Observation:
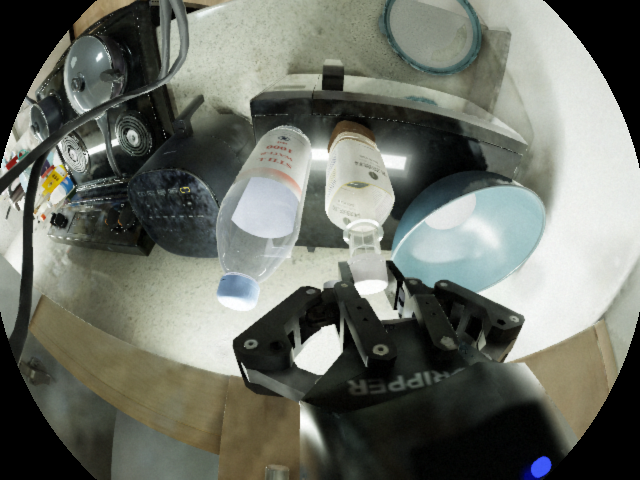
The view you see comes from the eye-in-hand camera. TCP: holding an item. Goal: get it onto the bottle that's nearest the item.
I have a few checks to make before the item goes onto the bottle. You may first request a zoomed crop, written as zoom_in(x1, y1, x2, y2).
zoom_in(320, 220, 420, 320)
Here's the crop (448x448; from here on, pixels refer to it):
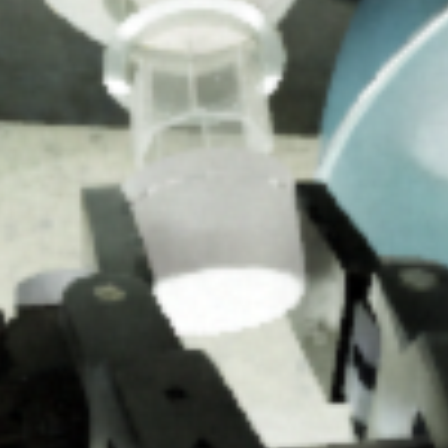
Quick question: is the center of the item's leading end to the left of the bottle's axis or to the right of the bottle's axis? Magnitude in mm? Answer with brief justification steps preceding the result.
Leading end at x=205, y=192, bottle at x=203, y=154
Gap along the axis ≈ 6.5 mm
Pushed straight on, it lands at x=202, y=161
Its miss has a component of 1.3 px left
Scale that way ≈ 5.9 px/mm
Offset = 1.3 / 5.9 = 0.2 mm
Answer: Left, 0.2 mm
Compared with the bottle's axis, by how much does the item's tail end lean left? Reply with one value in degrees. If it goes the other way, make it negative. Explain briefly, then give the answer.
Leading end at x=205, y=192
10 mm back along its center line: x=212, y=246
If it were straight, that would be at x=209, y=243
The difference has a component of 1.9 px right
At about 6.21 px/mm, that's 1.9 / 6.21 = 0.3 mm
Its tail end leans asin(0.3 / 10) = 2° that way, so its leading end points left
Answer: -2
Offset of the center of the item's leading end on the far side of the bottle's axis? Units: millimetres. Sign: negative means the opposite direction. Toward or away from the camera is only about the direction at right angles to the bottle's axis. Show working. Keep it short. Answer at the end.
Leading end at x=205, y=192, bottle at x=203, y=154
Gap along the axis ≈ 6.5 mm
Pushed straight on, it lands at x=202, y=161
Its miss has a component of 6.9 px to the far side
Scale that way ≈ 3.56 px/mm
Offset = 6.9 / 3.56 = 1.9 mm
Answer: 1.9
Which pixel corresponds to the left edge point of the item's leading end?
x=118, y=203
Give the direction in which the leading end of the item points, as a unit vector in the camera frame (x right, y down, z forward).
[0.00, -0.82, 0.58]
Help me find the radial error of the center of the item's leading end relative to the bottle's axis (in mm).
1.9 mm
